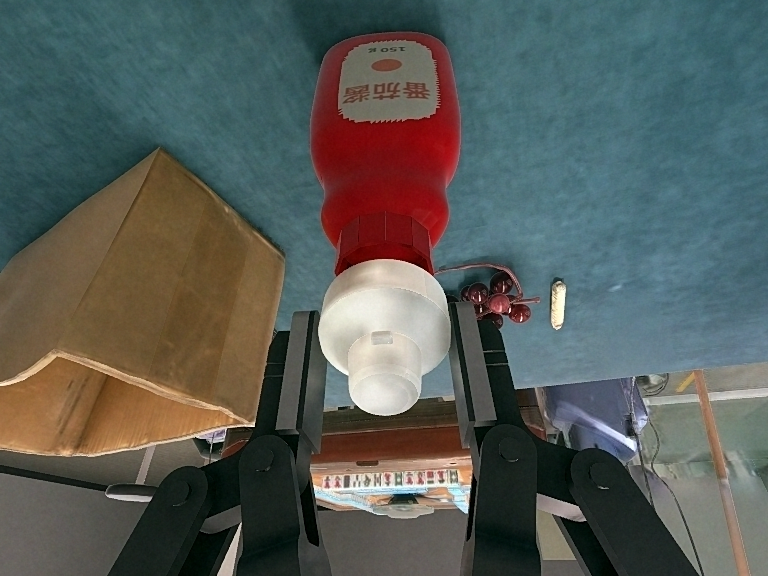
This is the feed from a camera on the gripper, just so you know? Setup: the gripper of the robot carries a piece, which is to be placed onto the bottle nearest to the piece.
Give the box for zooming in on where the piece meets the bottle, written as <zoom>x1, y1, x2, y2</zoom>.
<zoom>250, 220, 520, 490</zoom>
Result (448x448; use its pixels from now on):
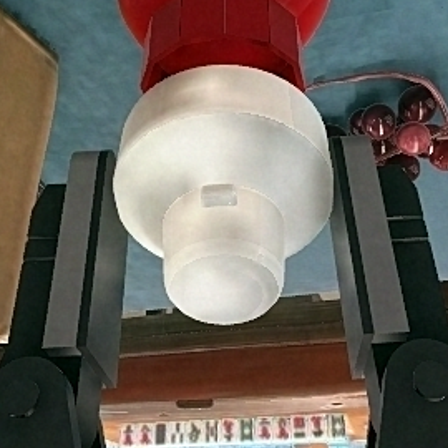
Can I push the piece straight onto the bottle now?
No. Tilt the piece's tail end 18.3° further from the camera, pivoting on its leading end. Then push it straight on.
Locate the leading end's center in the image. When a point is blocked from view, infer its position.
(224, 149)
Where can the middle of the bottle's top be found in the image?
(222, 89)
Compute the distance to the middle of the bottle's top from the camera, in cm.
14.4 cm
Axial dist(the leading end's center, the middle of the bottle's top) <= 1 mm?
no
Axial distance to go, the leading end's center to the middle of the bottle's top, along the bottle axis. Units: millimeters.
15.3 mm
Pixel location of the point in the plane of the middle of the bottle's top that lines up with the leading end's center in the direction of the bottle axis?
(224, 89)
